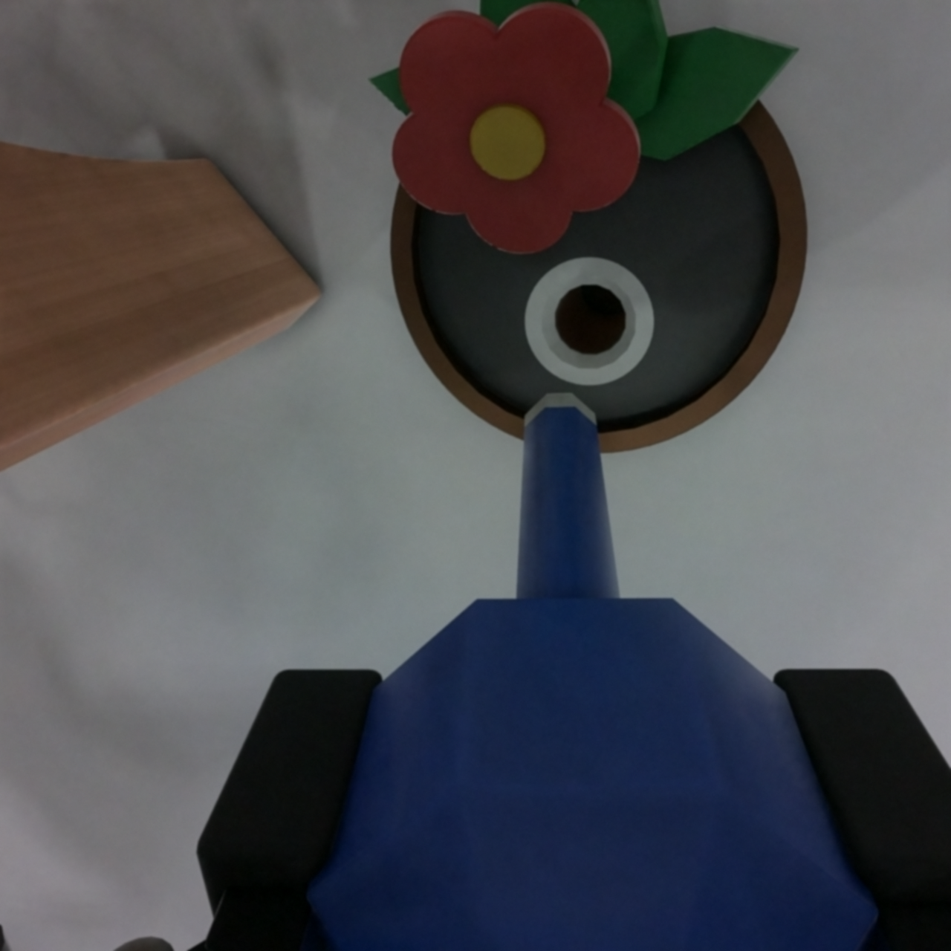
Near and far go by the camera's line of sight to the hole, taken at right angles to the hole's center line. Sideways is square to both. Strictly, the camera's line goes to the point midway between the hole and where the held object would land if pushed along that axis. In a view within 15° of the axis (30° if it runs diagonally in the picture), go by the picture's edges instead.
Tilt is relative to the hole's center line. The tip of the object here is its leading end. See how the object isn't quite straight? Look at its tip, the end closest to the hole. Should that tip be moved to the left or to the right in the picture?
Right
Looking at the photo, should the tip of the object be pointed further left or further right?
It should be pointed further right.
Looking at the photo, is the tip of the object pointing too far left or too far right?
It's pointing too far left.
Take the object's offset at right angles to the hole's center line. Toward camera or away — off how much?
8 mm away from the camera.
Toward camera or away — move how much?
8 mm toward the camera.
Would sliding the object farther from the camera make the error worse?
Yes
